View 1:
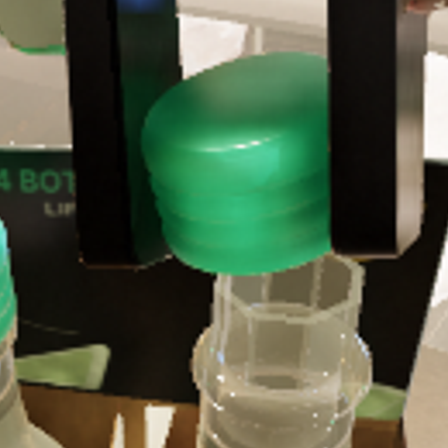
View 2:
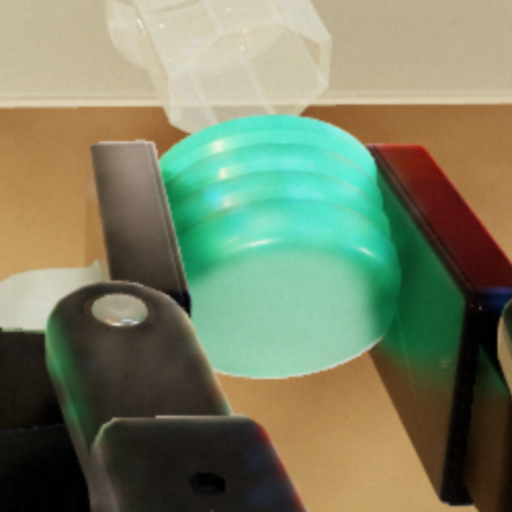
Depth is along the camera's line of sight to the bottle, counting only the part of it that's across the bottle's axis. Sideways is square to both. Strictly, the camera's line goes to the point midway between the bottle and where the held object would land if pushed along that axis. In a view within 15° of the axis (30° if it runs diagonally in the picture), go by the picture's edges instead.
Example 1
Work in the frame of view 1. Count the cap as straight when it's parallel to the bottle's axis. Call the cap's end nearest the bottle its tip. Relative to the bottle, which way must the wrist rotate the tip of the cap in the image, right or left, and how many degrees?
Left, 12.2 degrees

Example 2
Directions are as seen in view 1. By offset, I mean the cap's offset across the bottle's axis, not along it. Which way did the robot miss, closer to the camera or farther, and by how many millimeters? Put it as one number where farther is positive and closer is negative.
-4 mm

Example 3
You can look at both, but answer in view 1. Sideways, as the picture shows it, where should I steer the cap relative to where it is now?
Further right

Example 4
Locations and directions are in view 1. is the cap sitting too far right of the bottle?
no

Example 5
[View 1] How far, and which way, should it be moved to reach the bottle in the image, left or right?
4 mm right
